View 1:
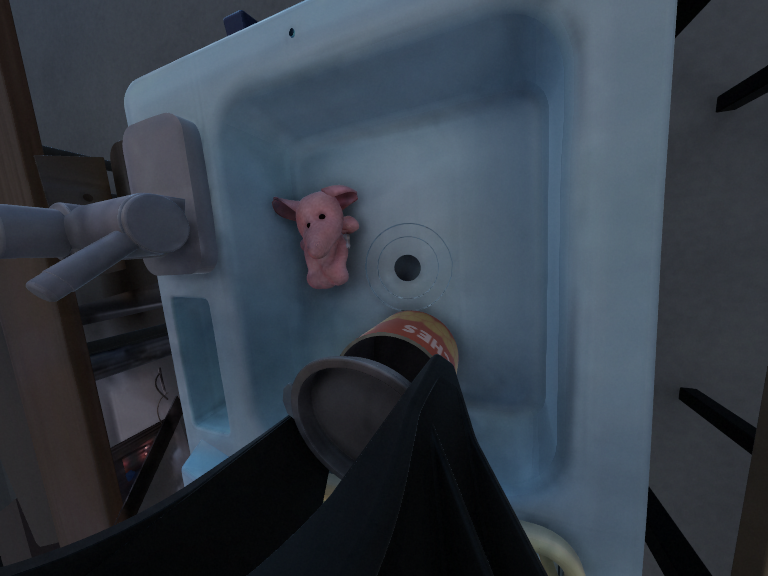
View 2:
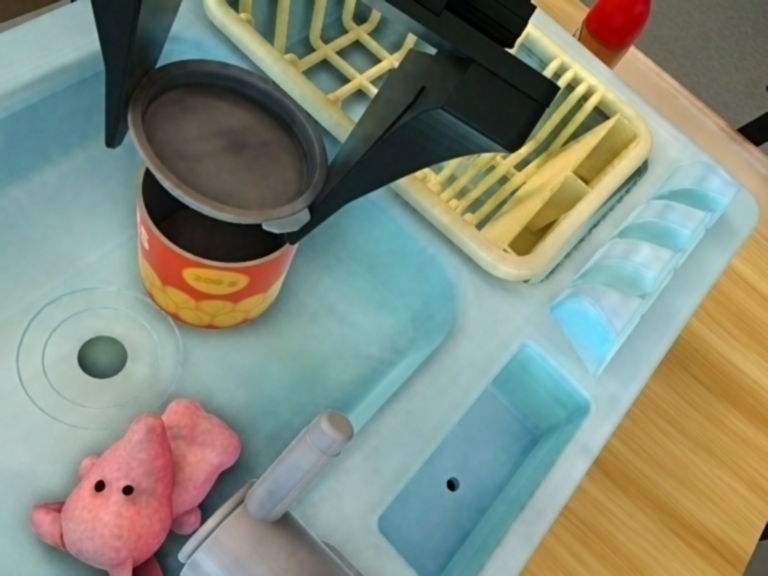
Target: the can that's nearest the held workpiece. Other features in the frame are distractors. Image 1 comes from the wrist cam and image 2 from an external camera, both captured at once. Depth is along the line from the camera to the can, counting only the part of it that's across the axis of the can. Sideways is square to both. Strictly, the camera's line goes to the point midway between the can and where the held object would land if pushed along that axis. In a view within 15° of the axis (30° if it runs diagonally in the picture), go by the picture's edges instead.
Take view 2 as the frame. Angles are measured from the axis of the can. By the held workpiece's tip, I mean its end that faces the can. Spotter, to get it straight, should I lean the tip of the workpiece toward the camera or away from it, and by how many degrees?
Away from the camera, 5°
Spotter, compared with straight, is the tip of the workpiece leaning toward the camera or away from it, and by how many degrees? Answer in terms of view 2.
Toward the camera, 5°
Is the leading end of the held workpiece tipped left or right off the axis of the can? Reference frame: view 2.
Left
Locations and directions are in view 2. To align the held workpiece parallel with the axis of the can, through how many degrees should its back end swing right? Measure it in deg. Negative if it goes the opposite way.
-10
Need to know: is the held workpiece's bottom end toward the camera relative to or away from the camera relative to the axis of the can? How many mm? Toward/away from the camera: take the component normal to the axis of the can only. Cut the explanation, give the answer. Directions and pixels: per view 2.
Toward, 1.9 mm
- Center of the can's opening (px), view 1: (388, 392)
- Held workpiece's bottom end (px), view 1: (369, 418)
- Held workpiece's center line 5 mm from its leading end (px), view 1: (363, 427)
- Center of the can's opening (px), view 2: (226, 193)
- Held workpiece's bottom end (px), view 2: (227, 151)
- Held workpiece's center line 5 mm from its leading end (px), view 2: (231, 141)
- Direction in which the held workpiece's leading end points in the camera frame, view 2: [-0.46, 0.49, 0.73]
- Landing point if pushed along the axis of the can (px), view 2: (219, 195)
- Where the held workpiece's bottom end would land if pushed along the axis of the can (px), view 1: (389, 387)
